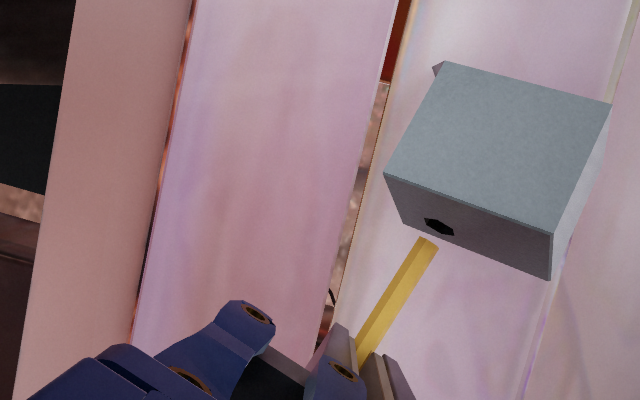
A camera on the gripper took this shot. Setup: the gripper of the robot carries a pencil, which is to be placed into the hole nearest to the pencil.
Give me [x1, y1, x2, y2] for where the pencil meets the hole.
[340, 210, 490, 360]
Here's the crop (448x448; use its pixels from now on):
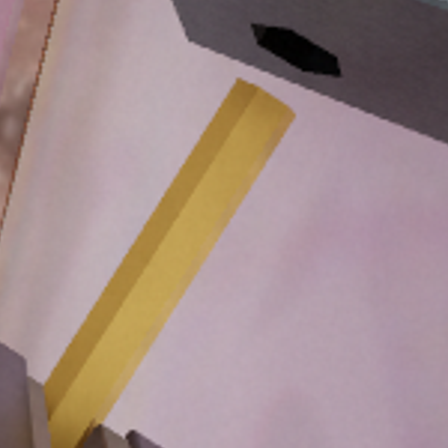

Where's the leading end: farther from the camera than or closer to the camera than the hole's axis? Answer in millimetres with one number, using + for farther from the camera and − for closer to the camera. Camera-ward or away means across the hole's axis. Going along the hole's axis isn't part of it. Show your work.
Leading end at [267, 96], hole at [296, 50]
Gap along the axis ≈ 6.1 mm
Pushed straight in, it lands at [296, 39]
Its miss has a component of 9.6 px closer to the camera
Scale that way ≈ 3.54 px/mm
Offset = 9.6 / 3.54 = 2.7 mm
Final answer: -2.7

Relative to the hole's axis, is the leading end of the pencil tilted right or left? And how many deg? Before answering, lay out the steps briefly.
Leading end at [267, 96]
30 mm back along its center line: [90, 376]
If it were straight, that would be at [115, 388]
The difference has a component of 28.4 px left
At about 11.46 px/mm, that's 28.4 / 11.46 = 2.5 mm
Its back end leans asin(2.5 / 30) = 5° that way, so its leading end points right
Final answer: 5° right

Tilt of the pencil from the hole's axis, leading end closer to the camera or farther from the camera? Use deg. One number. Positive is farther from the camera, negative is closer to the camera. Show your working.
If it were straight, the pencil would be seen about 73° from end-on
It's seen about 83° from end-on
Its back end leans 83 - 73 = 10° farther from the camera, so its leading end points closer to the camera
Final answer: -10
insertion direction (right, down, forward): [0.49, -0.83, 0.28]
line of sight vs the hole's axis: 71°
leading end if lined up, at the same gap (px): [267, 106]
